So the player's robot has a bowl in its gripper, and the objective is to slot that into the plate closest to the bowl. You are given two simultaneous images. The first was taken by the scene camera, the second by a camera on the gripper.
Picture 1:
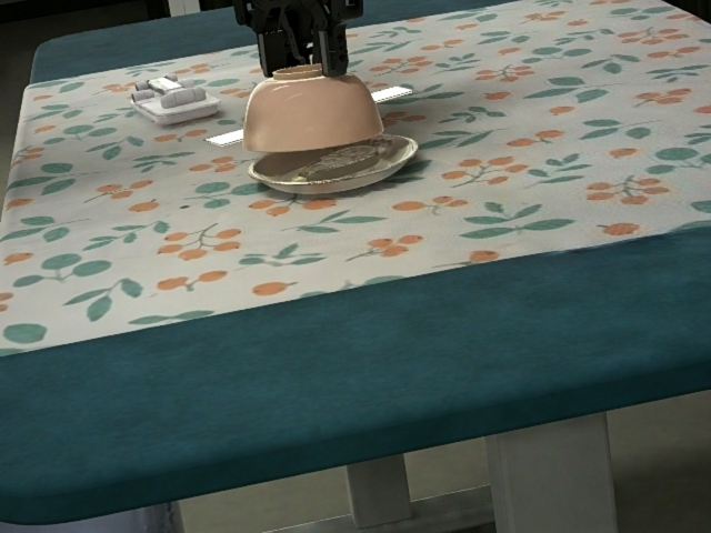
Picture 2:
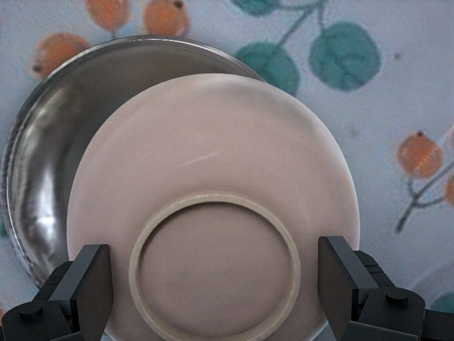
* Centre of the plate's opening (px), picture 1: [333, 157]
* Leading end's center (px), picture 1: [313, 138]
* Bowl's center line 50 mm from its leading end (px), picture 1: [305, 79]
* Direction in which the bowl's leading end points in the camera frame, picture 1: [0.12, 0.97, 0.23]
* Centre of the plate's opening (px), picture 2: [155, 197]
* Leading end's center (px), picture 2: [214, 216]
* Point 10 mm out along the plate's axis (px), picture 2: [151, 202]
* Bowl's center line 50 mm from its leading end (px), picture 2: [214, 265]
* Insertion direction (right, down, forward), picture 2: [0.03, -0.14, 0.99]
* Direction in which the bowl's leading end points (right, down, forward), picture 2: [-0.03, -0.22, 0.97]
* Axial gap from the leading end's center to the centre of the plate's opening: 12 mm
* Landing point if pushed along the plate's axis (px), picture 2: [215, 210]
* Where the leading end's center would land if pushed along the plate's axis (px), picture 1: [315, 152]
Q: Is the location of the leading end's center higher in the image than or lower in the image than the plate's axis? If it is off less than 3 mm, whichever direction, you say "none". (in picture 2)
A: Lower
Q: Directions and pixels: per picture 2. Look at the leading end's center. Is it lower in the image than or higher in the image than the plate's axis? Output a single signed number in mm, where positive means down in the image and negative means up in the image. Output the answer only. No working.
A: +6
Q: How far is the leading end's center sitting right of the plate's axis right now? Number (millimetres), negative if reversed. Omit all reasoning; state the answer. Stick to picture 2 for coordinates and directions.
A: +27
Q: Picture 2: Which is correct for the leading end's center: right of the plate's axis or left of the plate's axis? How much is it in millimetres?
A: Right, 27 mm
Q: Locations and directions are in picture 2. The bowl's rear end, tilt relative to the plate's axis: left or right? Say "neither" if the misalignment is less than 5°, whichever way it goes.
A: neither
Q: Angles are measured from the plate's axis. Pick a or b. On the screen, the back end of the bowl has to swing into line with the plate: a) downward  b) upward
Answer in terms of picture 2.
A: b
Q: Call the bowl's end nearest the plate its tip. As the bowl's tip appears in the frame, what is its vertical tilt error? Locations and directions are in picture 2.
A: Tip tilted up
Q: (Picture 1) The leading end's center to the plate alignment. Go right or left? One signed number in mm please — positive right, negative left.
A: +14
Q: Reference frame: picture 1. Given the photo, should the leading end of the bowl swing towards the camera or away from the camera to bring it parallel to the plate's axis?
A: Away
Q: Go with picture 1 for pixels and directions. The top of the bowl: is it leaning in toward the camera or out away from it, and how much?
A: Out away from the camera, 6 degrees
